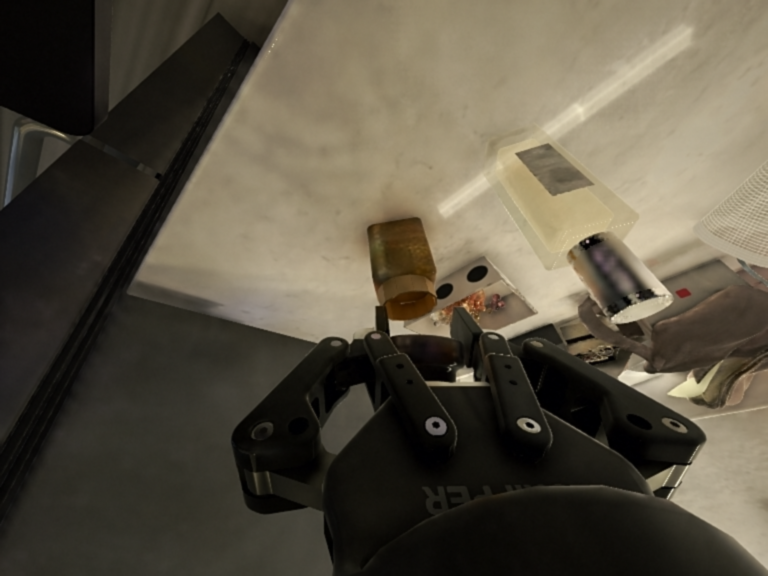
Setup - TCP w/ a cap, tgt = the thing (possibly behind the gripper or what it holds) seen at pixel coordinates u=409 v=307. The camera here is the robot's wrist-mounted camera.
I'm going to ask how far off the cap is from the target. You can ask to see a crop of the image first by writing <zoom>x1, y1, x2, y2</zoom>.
<zoom>340, 250, 490, 400</zoom>
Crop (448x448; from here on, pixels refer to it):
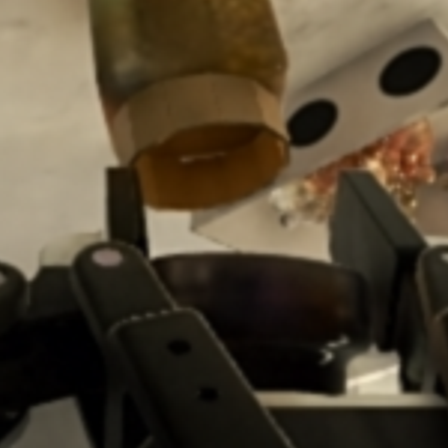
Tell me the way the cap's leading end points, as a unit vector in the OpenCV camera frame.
[0.06, -0.93, 0.36]
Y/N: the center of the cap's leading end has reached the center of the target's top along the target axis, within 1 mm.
no
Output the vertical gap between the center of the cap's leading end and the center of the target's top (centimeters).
2.71 cm
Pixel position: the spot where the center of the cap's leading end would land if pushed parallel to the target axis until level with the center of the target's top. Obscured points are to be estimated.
(219, 155)
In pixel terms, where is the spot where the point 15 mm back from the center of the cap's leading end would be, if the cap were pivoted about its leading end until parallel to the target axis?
(266, 344)
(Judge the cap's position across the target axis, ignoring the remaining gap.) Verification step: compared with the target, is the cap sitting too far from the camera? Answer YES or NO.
NO
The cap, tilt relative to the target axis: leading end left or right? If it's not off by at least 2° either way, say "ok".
right
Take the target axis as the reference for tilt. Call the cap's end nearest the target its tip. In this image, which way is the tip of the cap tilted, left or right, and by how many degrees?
Right, 14 degrees
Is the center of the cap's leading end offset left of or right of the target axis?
right
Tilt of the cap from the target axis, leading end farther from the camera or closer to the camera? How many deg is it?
closer, 12°
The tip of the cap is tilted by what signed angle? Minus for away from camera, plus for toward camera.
+12°
